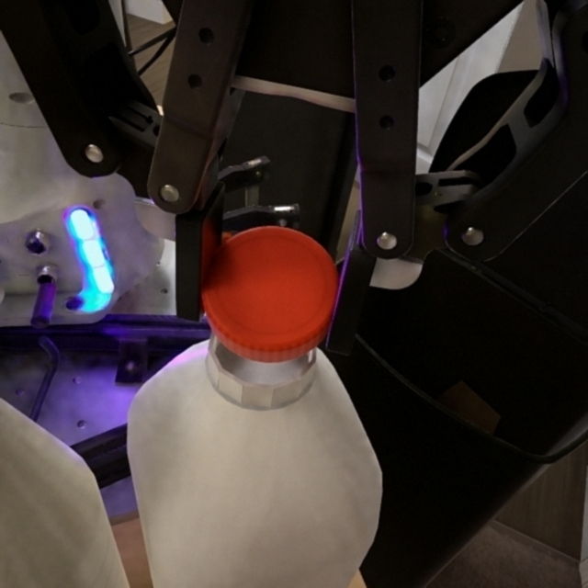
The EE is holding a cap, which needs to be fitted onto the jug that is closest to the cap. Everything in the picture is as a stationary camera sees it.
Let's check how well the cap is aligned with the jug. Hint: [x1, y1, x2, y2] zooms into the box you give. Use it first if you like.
[160, 180, 410, 430]
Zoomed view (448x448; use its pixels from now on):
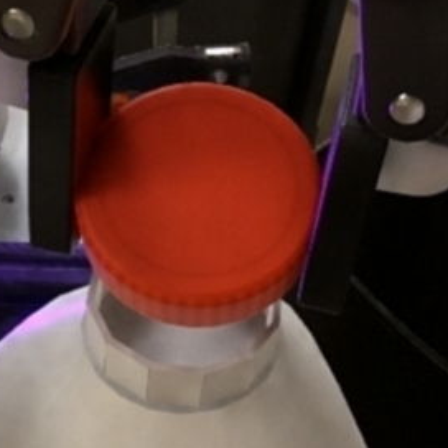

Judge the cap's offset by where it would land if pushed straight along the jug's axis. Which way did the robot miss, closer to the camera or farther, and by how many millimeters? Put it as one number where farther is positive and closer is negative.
+6.8 mm

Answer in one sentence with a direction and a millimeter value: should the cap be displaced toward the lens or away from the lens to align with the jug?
It should be displaced 6.8 mm toward the lens.

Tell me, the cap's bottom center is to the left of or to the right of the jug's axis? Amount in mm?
0.9 mm right

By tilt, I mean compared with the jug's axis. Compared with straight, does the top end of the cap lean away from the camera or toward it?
toward

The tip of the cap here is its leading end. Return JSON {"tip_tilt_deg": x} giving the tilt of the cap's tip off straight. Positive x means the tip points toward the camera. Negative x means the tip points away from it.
{"tip_tilt_deg": -20}

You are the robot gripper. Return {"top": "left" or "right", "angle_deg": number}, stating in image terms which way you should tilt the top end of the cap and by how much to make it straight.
{"top": "right", "angle_deg": 2}

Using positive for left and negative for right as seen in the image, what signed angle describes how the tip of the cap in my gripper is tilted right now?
-2°
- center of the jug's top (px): (185, 292)
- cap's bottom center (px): (199, 219)
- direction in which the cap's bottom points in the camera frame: [-0.05, 0.44, 0.90]
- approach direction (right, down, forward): [-0.11, 0.71, 0.70]
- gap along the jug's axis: 11.5 mm
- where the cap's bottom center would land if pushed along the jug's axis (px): (193, 263)
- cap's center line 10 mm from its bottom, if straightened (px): (204, 176)
